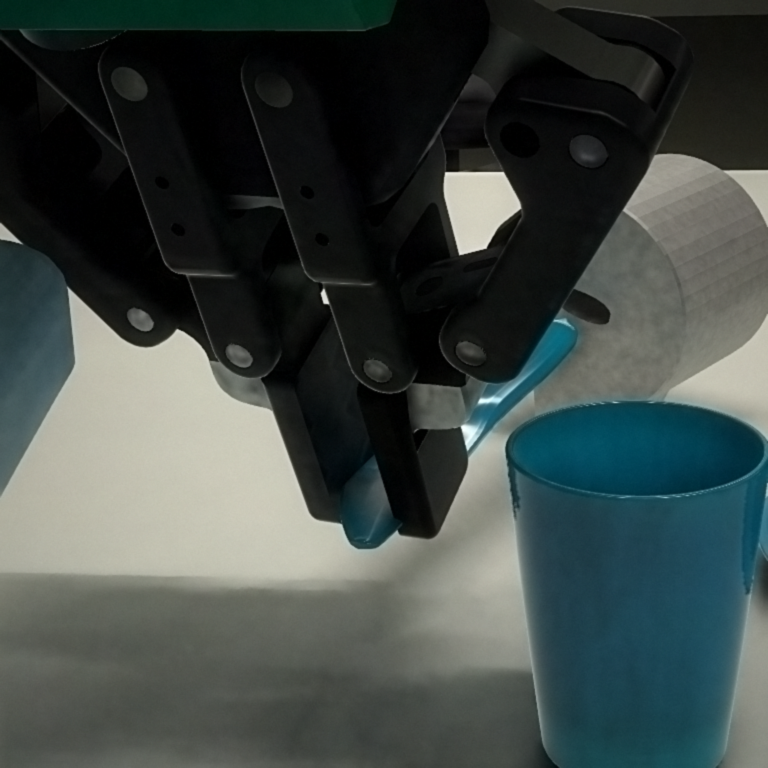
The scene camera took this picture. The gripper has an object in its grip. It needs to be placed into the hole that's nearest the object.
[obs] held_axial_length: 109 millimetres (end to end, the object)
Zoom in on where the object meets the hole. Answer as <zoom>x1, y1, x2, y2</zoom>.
<zoom>510, 240, 700, 430</zoom>
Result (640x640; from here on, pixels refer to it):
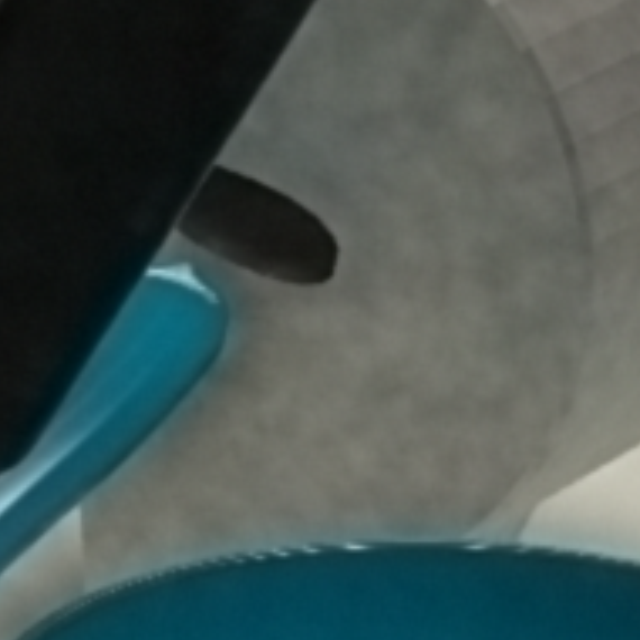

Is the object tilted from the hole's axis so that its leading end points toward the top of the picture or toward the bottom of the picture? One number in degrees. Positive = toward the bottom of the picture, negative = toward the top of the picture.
-9

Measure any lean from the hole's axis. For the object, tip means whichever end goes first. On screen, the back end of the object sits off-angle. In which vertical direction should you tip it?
Up

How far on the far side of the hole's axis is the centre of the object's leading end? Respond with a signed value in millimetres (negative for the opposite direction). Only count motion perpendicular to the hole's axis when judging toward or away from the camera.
5

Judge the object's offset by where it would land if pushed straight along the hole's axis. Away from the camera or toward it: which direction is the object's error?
Away from the camera.

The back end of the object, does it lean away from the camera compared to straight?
No
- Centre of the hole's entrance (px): (244, 222)
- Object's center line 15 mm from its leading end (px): (100, 358)
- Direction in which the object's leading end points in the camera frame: [0.45, -0.38, 0.81]
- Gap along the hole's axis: 2 mm
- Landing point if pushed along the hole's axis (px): (205, 268)
